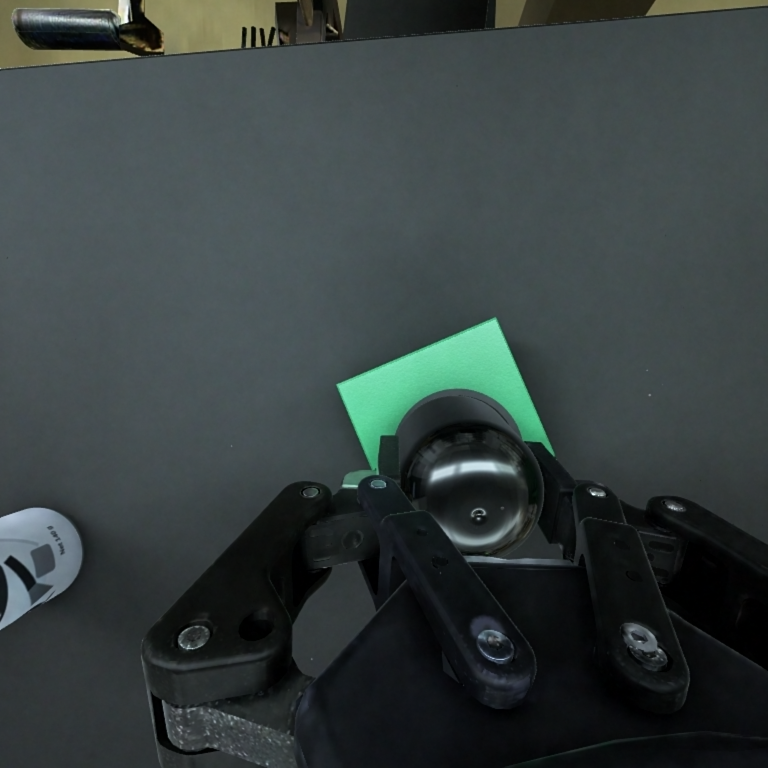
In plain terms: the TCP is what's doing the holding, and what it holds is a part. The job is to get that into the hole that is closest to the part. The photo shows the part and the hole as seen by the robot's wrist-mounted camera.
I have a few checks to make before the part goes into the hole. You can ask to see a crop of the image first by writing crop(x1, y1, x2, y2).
crop(330, 320, 540, 530)
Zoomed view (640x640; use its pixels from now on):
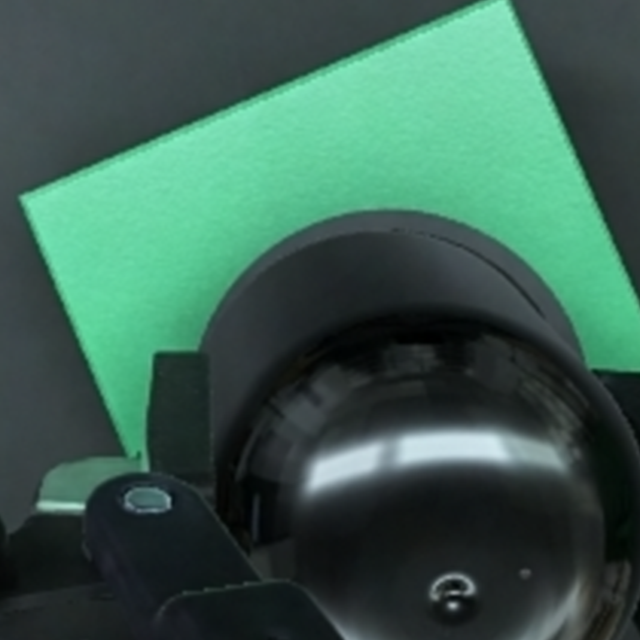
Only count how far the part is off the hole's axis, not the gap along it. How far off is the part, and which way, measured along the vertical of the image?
1 mm toward the top
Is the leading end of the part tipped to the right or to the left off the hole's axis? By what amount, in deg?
left, 1.4°
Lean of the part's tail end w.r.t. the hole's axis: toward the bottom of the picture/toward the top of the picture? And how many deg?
down, 12.5°
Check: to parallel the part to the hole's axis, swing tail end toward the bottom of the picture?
no
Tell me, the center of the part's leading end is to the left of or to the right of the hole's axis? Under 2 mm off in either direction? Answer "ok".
left
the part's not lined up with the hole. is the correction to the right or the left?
to the right
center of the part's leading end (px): [373, 406]
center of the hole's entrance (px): [389, 409]
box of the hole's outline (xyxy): [211, 230, 569, 587]
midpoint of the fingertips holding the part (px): [385, 416]
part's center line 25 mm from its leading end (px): [405, 482]
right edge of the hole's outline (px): [570, 410]
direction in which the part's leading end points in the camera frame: [0.01, -0.21, 0.98]
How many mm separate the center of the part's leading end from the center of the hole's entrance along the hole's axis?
Hard to tell when looking along the axis: probably 0 to 17 mm. A side view would settle it.
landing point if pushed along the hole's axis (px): [368, 400]
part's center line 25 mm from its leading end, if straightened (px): [400, 439]
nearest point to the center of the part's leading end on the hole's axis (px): [395, 415]
